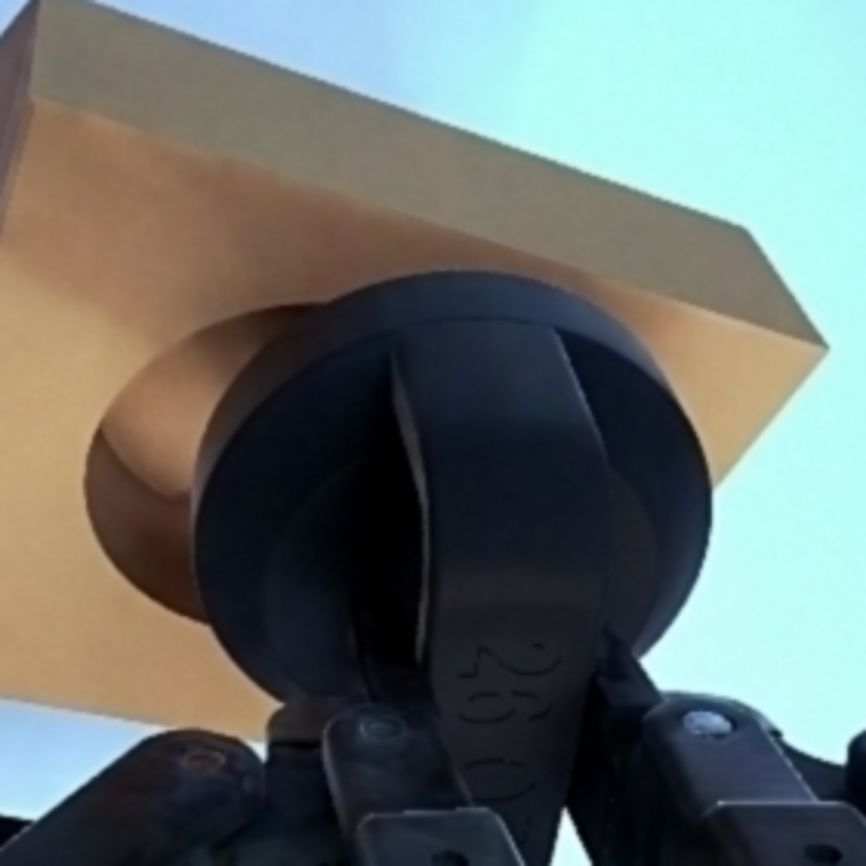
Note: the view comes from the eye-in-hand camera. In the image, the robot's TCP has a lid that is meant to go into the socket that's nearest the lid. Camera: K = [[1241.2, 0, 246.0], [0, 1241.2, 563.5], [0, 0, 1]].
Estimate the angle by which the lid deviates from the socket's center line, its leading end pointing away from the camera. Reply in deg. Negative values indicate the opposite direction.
8
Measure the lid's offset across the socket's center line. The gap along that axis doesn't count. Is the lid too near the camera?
Yes
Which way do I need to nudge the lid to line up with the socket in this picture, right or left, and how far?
Left, 20.8 mm
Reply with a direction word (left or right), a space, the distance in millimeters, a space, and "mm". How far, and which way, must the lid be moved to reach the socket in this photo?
left 20.8 mm
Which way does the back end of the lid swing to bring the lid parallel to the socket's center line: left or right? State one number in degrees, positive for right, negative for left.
1
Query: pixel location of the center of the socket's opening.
(303,489)
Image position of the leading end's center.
(435,498)
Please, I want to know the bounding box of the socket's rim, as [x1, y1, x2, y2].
[84, 302, 521, 635]
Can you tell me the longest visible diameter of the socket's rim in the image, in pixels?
439 px
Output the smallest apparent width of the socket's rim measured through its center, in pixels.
328 px
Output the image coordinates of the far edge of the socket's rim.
(339,630)
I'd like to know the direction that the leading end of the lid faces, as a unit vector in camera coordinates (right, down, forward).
[-0.02, -0.60, 0.80]
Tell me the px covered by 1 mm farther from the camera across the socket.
4.3
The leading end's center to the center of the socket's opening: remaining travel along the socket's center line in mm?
20.8 mm
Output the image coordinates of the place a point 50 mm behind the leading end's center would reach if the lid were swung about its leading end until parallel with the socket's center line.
(505,761)
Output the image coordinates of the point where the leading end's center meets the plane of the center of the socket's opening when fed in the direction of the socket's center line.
(413,415)
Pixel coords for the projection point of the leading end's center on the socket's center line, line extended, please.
(316,573)
